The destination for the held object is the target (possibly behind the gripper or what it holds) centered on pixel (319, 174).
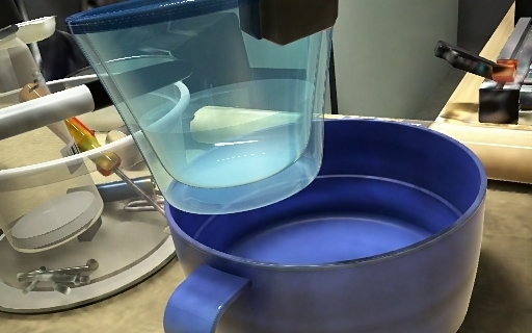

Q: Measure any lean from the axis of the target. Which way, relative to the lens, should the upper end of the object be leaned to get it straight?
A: Toward the lens
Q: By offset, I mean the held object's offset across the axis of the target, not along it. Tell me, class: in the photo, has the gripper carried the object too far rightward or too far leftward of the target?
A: It has carried it too far leftward.
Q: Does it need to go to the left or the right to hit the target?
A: right
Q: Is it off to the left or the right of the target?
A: left
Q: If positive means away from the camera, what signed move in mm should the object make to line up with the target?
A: +6.0 mm
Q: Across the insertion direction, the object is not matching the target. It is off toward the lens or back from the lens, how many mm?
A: Toward the lens, 6.0 mm.
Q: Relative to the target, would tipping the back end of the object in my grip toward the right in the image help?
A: Yes
